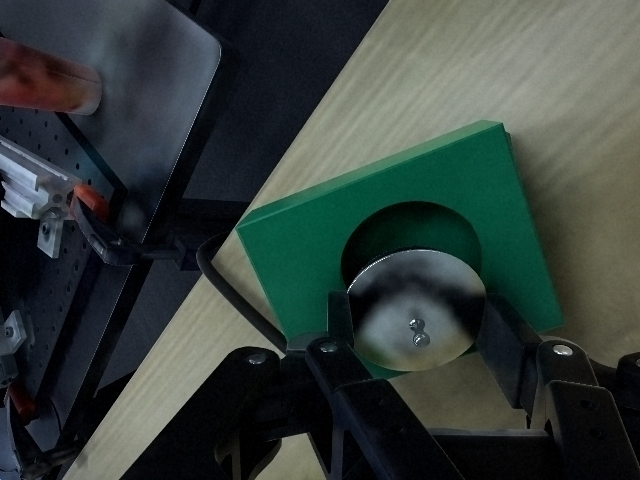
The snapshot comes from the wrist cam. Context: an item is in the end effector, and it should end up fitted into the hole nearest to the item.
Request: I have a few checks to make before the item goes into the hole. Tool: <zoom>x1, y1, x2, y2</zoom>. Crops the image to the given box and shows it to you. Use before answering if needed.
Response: <zoom>300, 80, 630, 410</zoom>
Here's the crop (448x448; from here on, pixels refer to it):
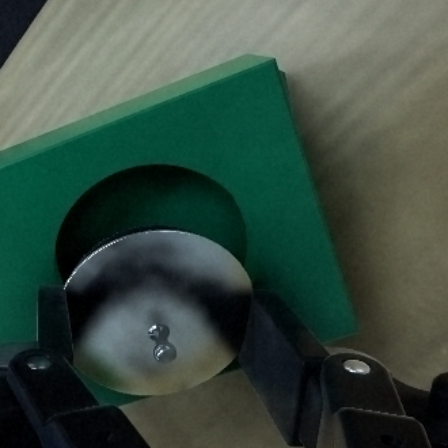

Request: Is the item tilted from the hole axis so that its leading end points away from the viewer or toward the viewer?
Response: toward

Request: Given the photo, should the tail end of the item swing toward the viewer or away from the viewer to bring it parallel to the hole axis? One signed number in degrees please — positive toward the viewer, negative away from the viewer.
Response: 11

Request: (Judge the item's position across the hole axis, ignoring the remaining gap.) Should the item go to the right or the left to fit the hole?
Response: It should go to the right.

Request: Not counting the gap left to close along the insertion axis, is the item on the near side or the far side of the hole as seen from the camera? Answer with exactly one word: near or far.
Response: far

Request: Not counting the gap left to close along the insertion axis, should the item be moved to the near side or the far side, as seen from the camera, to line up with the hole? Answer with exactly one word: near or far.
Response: near

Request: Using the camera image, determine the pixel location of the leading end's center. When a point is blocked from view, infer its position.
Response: (150, 301)

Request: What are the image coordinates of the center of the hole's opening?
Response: (154, 263)

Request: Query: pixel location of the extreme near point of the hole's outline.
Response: (129, 168)

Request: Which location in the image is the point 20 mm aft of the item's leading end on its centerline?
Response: (163, 347)

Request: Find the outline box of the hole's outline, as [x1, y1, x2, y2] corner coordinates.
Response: [54, 164, 257, 354]

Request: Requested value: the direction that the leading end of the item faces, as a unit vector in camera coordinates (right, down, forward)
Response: [0.01, -0.44, 0.90]

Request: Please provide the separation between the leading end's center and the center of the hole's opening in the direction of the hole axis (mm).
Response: 4.8 mm

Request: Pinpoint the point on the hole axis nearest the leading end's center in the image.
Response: (155, 269)

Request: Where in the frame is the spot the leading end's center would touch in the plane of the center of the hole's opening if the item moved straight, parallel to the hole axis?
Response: (148, 294)
